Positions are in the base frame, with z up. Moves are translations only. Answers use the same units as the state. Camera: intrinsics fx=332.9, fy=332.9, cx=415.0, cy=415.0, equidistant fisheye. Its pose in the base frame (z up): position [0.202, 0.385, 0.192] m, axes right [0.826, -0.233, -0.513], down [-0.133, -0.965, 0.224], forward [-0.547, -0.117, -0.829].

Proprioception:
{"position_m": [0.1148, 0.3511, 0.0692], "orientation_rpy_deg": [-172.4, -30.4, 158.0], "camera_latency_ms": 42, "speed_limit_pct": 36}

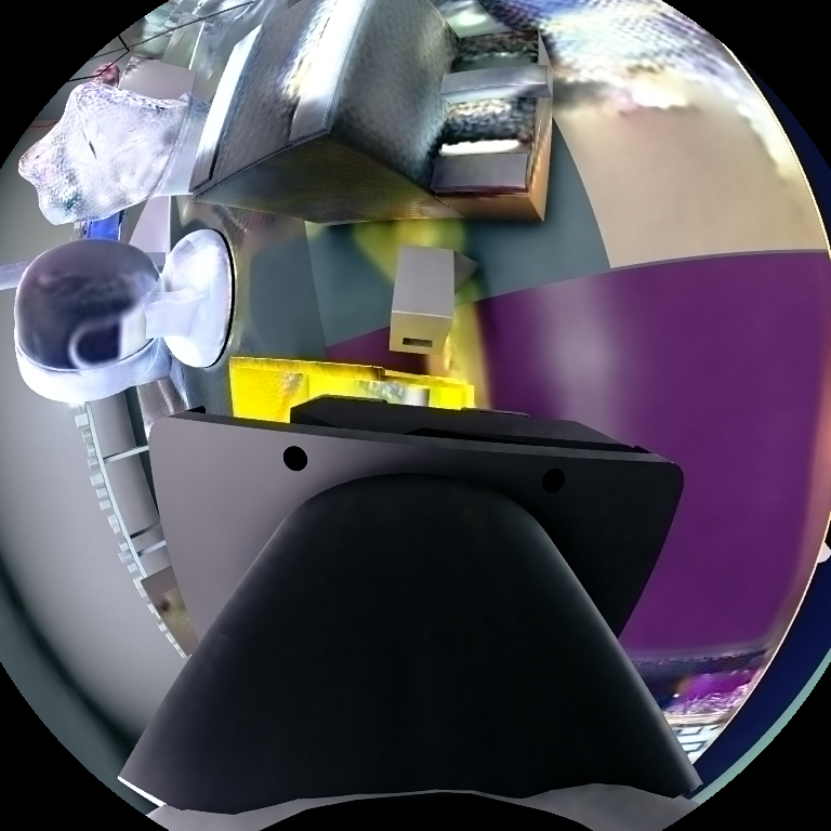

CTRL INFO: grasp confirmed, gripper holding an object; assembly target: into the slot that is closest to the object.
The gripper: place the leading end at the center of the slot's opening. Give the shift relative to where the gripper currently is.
[0.0019, 0.0221, -0.0087]

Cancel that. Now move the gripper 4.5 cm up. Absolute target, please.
[0.1148, 0.3511, 0.1142]
